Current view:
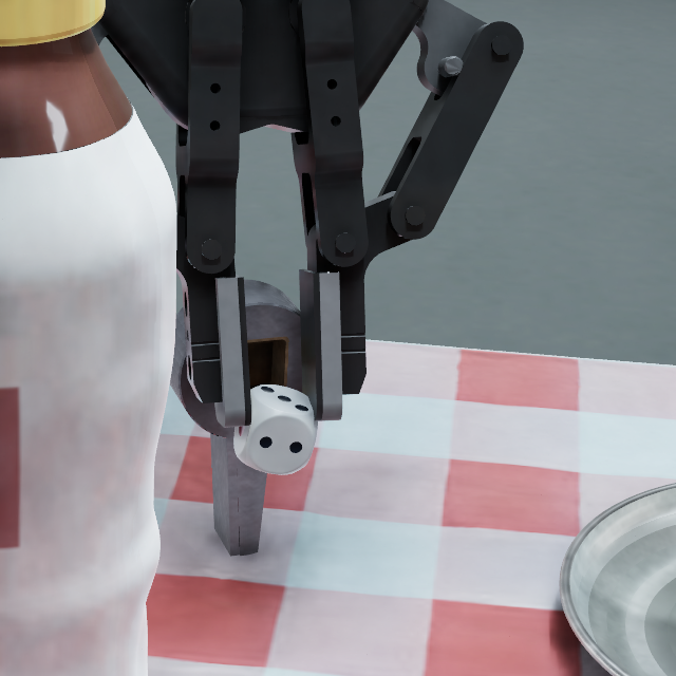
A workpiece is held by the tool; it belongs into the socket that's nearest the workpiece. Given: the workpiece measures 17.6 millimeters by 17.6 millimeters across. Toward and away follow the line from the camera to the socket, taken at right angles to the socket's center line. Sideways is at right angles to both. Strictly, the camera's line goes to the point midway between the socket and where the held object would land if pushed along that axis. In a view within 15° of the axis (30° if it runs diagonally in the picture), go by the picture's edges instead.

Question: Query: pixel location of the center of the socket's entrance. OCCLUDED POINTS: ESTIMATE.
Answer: (252, 373)
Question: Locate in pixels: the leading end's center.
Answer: (270, 414)
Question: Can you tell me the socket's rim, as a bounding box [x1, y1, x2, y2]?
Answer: [218, 338, 286, 407]
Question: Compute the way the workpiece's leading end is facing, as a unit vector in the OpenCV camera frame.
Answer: [-0.18, -0.40, 0.90]
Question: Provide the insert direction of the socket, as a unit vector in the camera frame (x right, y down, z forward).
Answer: [-0.34, -0.41, 0.85]
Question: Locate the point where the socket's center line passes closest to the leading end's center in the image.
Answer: (280, 412)
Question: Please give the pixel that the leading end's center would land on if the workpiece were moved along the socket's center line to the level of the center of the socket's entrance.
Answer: (243, 374)
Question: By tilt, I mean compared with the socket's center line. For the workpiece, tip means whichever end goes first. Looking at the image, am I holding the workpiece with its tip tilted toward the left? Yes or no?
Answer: No
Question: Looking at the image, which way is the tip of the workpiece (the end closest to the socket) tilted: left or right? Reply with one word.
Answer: right
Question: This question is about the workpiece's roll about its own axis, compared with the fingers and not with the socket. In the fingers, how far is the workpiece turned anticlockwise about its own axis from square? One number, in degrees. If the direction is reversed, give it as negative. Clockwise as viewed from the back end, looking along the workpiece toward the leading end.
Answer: -15
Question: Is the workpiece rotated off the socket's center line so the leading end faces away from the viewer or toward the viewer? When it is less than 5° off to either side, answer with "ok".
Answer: away
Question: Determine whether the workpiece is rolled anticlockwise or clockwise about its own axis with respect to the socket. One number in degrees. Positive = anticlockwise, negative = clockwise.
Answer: -13
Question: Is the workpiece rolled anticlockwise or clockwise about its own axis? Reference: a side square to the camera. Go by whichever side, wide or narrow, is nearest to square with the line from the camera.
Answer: clockwise
